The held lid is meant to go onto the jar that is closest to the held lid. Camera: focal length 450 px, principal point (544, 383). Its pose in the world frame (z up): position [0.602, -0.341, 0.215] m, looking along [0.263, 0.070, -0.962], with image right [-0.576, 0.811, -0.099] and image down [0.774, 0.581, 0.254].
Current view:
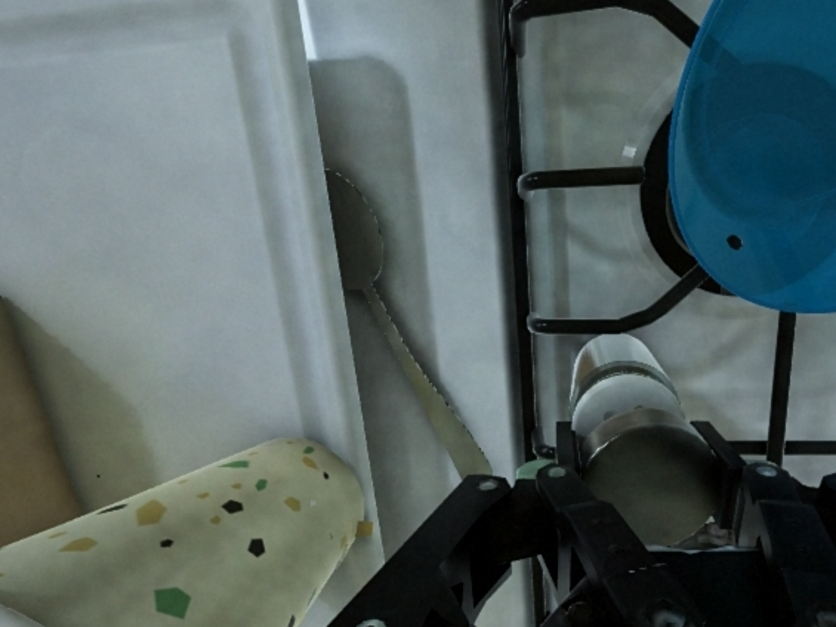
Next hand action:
Tilt the held lid's tail end 5.1 deg left and 5.2 deg to the near side, pivoting on its leading end. Move the held lid 1.3 mm left and 10.3 mm to the near side. Then push it straight on.

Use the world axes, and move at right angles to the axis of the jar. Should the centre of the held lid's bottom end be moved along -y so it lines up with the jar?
Yes

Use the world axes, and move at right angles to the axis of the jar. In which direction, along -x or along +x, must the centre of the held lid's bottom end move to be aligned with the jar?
-x

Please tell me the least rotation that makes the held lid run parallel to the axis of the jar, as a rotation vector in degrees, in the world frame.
[7, 1, 0]

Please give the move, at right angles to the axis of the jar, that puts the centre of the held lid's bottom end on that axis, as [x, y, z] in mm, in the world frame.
[-5.5, -8.8, 0.0]

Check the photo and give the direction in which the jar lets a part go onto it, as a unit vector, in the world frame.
[0.00, 0.00, -1.00]

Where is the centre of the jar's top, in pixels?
(628, 433)

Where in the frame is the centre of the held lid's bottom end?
(641, 468)

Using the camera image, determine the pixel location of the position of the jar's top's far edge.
(641, 485)

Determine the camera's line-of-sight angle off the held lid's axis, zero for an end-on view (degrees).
31.6 deg

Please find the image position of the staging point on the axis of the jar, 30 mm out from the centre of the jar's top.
(637, 473)

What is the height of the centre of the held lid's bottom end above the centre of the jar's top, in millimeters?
6.5 mm

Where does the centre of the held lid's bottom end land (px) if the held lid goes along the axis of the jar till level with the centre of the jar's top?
(639, 460)

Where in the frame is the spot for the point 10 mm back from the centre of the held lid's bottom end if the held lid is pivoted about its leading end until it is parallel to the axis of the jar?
(644, 482)
